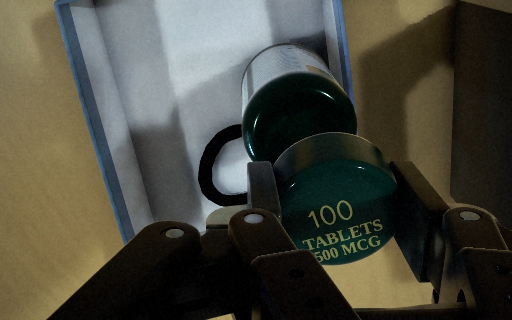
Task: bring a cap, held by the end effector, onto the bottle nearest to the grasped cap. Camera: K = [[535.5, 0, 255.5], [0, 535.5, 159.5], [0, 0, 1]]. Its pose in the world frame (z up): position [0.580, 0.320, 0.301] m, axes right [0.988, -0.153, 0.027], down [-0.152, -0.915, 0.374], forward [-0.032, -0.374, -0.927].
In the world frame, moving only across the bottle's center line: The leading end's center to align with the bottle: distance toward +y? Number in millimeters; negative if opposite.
-4
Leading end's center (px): [328, 184]
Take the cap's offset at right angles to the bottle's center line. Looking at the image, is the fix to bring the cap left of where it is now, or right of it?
The fix is to bring it left.
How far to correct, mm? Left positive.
4 mm
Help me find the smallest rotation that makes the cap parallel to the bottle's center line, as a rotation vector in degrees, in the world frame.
[-11, 2, 0]
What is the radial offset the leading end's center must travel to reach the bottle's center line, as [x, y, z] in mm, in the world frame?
[-3.1, -3.5, 0.0]
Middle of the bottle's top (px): [306, 152]
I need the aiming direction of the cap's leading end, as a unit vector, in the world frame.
[0.03, 0.19, -0.98]
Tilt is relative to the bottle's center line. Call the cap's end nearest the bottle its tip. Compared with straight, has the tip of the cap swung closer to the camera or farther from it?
closer
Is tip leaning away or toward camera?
toward
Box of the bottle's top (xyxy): [267, 114, 346, 187]
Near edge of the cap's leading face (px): [311, 134]
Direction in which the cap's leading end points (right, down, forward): [-0.03, -0.55, 0.84]
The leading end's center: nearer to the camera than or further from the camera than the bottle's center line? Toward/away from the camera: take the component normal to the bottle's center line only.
Nearer
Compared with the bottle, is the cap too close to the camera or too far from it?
Too close
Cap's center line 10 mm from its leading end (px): [333, 203]
